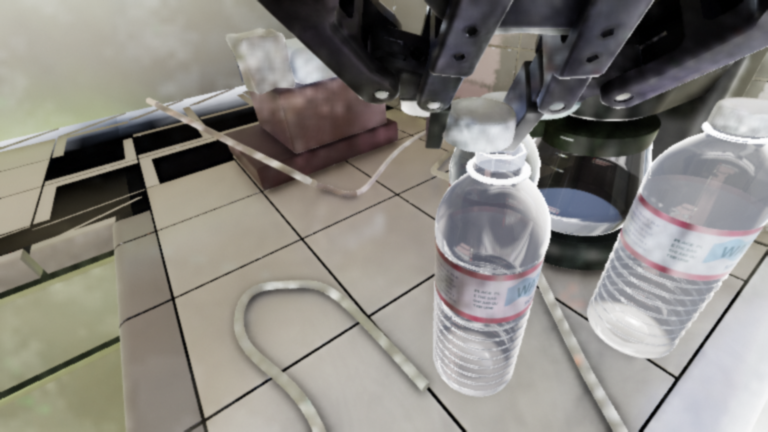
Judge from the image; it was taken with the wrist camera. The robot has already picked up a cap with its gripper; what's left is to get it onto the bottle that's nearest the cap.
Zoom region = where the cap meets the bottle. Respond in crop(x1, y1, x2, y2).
crop(380, 50, 580, 250)
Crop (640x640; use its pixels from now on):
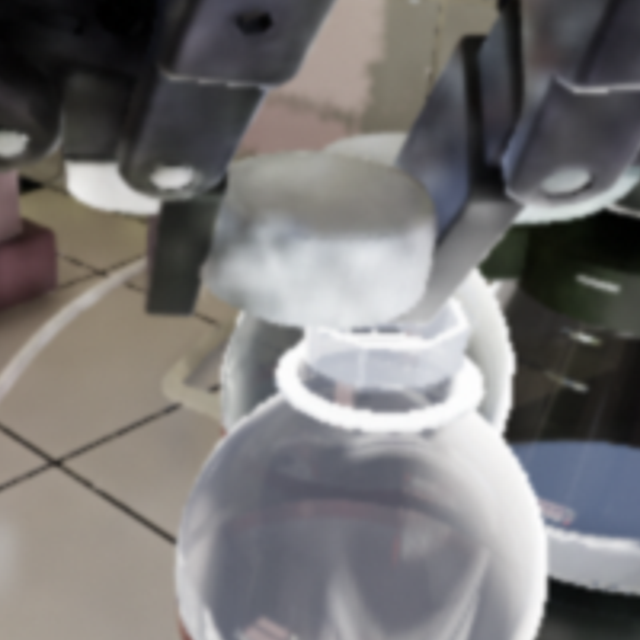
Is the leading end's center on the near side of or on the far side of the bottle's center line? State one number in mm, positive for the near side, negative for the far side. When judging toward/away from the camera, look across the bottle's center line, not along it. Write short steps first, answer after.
Leading end at (308, 272), bottle at (386, 313)
Gap along the axis ≈ 15.2 mm
Pushed straight on, it lands at (299, 373)
Its miss has a component of 64.6 px to the near side
Scale that way ≈ 3.04 px/mm
Offset = 64.6 / 3.04 = 21.2 mm
Answer: 21.2
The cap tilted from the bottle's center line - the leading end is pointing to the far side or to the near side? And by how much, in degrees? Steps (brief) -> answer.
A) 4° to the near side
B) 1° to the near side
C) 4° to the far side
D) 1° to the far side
If it were straight, the cap would be seen about 67° from end-on
It's seen about 63° from end-on
Its back end leans 67 - 63 = 4° to the near side, so its leading end points to the far side
Answer: C
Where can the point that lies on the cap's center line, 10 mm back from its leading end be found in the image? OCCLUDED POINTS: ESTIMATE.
(321, 202)
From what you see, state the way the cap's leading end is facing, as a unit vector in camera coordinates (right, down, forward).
[0.01, 0.75, 0.67]
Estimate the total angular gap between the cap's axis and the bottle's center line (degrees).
7°
